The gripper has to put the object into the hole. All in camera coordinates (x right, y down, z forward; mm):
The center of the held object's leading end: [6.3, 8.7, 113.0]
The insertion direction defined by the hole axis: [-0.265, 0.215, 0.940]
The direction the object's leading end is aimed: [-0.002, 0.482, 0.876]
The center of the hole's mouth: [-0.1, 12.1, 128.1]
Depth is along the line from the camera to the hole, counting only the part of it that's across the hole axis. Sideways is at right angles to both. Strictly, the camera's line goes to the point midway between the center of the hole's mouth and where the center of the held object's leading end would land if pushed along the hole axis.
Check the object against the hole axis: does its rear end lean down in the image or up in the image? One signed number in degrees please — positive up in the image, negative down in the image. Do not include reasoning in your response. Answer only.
21
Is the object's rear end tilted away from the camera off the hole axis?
no
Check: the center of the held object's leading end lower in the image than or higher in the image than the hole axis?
lower
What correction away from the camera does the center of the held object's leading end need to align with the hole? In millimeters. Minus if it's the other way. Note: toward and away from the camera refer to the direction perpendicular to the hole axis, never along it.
-1.8
